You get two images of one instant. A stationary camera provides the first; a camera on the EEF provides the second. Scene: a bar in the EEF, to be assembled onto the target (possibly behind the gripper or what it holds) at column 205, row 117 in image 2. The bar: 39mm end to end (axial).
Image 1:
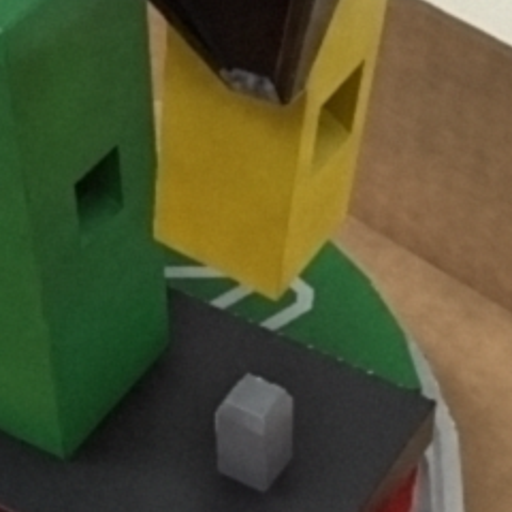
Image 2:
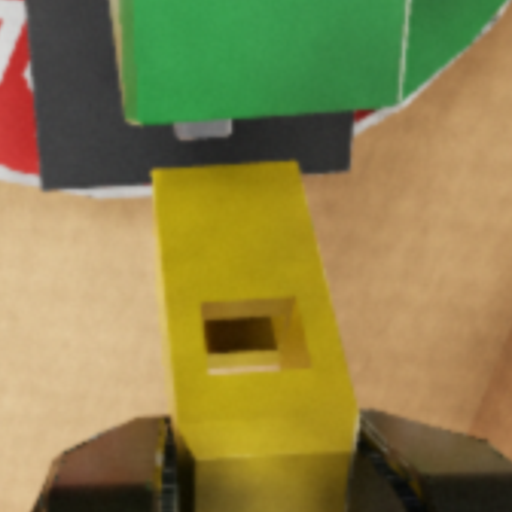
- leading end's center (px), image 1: (251, 228)
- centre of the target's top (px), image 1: (254, 394)
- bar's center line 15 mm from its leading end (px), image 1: (265, 115)
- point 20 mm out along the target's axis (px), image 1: (253, 263)
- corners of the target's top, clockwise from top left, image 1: (245, 368), (290, 387), (263, 421), (218, 401)
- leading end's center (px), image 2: (223, 224)
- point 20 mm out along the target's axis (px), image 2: (225, 197)
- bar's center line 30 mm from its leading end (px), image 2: (257, 432)
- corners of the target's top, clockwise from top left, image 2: (179, 95), (230, 91), (230, 139), (180, 143)
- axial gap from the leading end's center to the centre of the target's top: 25.4 mm
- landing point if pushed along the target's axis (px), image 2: (198, 120)
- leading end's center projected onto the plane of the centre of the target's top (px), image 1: (252, 399)
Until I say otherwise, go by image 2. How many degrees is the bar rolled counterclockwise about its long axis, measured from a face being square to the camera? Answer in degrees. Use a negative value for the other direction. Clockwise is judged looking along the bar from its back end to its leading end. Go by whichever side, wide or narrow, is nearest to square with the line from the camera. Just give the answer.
-8
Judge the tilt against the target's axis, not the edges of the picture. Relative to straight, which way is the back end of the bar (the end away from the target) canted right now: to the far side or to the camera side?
Far side
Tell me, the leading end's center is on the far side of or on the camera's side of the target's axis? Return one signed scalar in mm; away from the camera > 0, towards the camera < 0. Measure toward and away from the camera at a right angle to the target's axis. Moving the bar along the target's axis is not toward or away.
0.1
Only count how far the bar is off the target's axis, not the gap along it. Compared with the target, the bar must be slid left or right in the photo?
Right
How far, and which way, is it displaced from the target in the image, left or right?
0.8 mm left
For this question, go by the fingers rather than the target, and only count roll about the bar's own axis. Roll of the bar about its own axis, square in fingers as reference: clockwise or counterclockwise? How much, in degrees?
0°
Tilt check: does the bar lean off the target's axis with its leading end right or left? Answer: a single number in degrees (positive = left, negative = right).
-2
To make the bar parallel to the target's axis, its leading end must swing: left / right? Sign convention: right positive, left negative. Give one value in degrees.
-2
